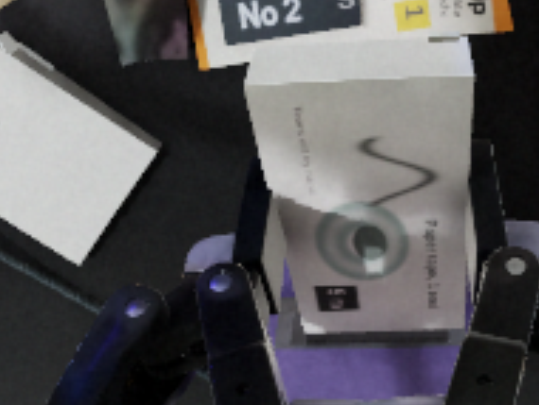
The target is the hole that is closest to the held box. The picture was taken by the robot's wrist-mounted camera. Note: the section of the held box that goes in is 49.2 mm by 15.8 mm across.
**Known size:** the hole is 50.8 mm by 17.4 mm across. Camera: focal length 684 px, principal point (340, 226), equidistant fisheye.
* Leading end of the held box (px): (384, 311)
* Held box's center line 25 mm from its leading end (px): (379, 260)
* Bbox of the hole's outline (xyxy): [290, 296, 449, 344]
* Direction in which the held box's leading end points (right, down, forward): [0.10, 0.68, 0.73]
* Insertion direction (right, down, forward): [0.11, 0.66, 0.74]
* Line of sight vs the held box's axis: 36°
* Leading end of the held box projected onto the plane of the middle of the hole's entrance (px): (385, 323)
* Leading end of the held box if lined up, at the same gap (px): (368, 308)
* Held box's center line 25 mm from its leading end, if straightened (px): (378, 261)
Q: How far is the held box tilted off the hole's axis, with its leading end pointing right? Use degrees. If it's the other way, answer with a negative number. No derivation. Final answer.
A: -1
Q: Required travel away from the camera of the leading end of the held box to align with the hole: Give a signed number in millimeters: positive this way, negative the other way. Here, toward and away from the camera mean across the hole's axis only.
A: 1.8
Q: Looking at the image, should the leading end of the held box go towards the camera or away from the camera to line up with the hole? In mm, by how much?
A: 1.8 mm away
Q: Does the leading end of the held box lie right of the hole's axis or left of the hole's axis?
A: Right
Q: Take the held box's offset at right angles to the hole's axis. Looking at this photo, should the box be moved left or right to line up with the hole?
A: It should be moved left.
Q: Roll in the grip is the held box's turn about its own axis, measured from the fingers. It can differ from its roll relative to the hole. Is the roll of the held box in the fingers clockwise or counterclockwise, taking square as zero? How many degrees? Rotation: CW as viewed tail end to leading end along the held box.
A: 0°
